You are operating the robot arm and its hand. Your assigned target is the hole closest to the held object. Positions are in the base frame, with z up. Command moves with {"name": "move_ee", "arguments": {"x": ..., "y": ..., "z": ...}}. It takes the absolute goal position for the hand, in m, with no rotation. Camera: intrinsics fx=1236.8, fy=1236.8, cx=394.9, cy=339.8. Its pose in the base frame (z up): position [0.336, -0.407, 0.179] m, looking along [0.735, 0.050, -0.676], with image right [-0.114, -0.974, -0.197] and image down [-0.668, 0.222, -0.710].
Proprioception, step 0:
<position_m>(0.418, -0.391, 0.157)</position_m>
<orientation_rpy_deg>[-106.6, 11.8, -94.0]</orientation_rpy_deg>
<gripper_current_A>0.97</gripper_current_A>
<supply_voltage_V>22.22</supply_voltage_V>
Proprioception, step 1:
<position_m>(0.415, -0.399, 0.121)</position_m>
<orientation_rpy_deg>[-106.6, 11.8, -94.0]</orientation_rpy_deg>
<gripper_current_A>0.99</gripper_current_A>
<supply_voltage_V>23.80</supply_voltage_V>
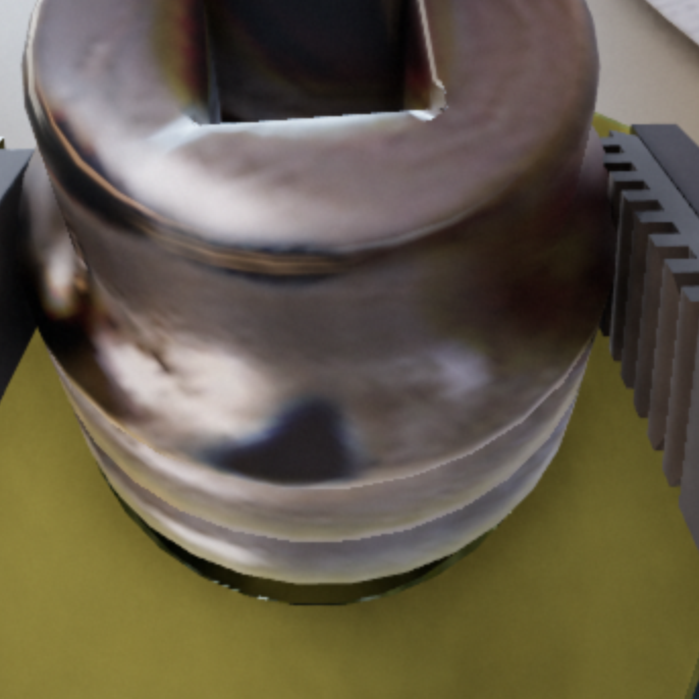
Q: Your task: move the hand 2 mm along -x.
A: {"name": "move_ee", "arguments": {"x": 0.413, "y": -0.399, "z": 0.121}}
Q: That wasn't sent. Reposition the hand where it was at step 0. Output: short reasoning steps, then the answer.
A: Now at (0.415, -0.399, 0.121)
Move by (0.003, 0.008, 0.036)
x: 0.415 + 0.003 = 0.418
y: -0.399 + 0.008 = -0.391
z: 0.121 + 0.036 = 0.157
So: {"name": "move_ee", "arguments": {"x": 0.418, "y": -0.391, "z": 0.157}}
